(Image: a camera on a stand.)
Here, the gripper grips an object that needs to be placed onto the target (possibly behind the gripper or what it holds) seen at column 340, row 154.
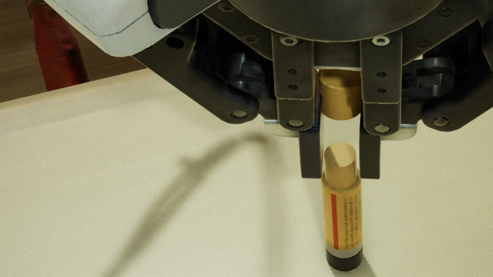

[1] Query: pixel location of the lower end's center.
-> [341, 105]
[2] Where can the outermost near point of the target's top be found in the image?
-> [340, 166]
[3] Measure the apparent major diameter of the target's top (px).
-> 32 px
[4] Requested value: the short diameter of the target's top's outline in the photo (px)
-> 24 px
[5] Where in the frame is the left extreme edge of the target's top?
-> [323, 155]
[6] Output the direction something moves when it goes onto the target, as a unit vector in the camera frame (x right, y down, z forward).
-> [0.09, 0.64, 0.76]
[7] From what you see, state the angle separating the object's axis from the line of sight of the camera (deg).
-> 44.9°
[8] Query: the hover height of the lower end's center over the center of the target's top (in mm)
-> 29 mm
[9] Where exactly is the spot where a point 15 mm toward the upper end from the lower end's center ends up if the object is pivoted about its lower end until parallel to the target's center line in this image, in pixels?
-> [339, 75]
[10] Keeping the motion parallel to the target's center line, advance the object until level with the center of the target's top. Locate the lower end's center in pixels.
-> [343, 158]
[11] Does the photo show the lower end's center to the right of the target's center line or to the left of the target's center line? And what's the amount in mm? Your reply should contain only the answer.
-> Right, 1 mm
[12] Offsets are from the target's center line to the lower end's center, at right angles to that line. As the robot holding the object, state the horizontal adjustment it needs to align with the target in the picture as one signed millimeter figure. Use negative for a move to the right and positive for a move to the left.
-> +1 mm
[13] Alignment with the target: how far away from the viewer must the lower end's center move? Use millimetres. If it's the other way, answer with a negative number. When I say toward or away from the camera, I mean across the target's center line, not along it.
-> 2
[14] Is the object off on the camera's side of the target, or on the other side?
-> the camera's side
